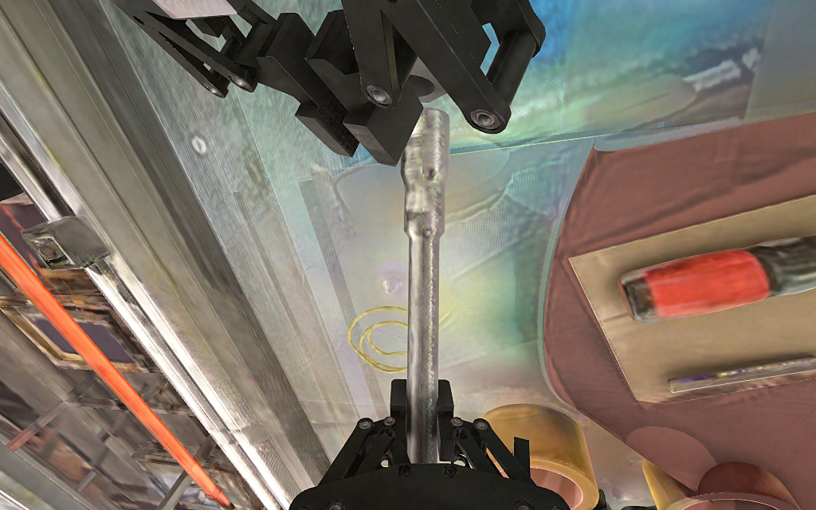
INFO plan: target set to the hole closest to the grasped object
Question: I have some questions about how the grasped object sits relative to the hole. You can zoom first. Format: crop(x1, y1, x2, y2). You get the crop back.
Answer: crop(280, 10, 560, 290)
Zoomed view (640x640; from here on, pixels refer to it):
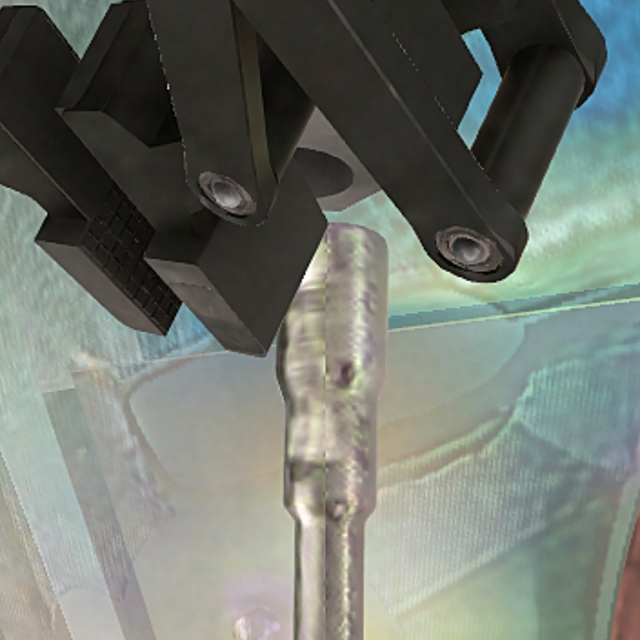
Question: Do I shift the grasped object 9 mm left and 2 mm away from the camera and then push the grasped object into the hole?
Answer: Not yet. Tilt the grasped object's tail end 3 degrees left and 7 degrees away from the camera, pivoting on its leading end. Then make that move, and guide it straight in.
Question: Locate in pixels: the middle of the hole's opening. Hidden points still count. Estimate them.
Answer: (296, 174)
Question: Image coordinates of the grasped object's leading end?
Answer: (332, 247)
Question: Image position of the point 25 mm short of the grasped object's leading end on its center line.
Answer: (331, 361)
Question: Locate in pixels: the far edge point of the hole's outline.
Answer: (296, 198)
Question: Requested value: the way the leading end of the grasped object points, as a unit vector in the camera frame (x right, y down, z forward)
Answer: [0.01, -1.00, 0.06]
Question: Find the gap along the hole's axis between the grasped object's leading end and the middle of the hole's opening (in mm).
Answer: 16
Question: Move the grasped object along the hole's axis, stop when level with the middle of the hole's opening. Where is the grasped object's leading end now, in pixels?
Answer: (338, 173)
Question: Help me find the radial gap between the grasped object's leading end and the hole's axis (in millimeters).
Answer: 9
